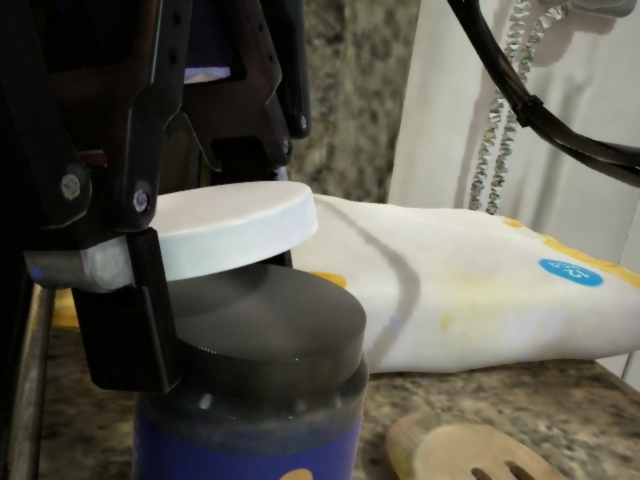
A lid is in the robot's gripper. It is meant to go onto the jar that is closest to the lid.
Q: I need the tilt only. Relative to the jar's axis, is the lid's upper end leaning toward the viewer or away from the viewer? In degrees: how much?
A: 7° away

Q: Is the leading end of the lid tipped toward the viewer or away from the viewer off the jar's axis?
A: toward

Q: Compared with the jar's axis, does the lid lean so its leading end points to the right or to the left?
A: right

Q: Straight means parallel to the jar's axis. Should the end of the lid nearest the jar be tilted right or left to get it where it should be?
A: left

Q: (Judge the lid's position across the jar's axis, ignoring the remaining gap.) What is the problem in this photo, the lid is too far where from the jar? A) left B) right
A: A

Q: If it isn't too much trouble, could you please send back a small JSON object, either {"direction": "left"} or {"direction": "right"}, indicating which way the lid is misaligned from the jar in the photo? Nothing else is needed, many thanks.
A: {"direction": "left"}

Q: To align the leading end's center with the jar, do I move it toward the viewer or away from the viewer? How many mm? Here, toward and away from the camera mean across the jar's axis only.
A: 8.5 mm toward

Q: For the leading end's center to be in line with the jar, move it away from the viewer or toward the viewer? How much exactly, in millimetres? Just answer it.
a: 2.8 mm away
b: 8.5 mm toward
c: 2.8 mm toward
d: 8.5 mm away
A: b

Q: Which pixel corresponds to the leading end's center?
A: (200, 244)

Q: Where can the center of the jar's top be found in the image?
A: (260, 302)

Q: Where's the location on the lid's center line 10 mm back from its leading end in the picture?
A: (192, 209)

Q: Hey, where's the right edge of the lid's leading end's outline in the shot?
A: (317, 224)

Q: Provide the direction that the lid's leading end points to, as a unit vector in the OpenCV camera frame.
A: [0.15, 0.96, 0.25]

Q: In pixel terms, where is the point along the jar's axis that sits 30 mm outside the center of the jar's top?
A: (271, 197)

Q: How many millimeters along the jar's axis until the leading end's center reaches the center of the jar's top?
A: 12.4 mm

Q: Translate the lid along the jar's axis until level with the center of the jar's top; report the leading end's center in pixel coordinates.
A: (197, 285)
